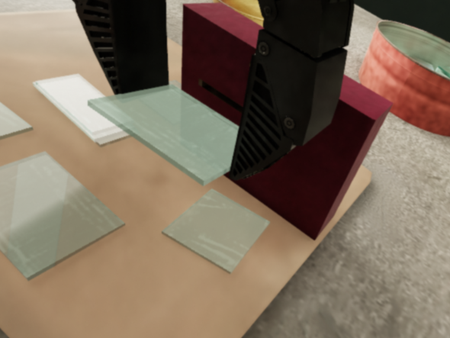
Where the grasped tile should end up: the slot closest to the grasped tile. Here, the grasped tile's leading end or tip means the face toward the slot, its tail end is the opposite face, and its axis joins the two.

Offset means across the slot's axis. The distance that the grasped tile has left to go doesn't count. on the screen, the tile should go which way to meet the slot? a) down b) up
a
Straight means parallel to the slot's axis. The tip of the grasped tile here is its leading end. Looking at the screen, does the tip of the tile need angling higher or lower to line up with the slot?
Higher
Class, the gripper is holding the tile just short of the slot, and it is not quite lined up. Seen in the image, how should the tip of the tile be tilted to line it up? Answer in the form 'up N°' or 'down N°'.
up 3°
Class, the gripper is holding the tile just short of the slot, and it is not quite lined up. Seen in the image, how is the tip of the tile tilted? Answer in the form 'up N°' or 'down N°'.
down 3°
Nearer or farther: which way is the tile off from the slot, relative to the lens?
Nearer
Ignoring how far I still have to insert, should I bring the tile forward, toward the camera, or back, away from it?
I should bring it back.
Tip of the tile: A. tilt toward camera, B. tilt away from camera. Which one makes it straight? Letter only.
A
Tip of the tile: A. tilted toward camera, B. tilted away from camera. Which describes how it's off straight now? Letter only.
B
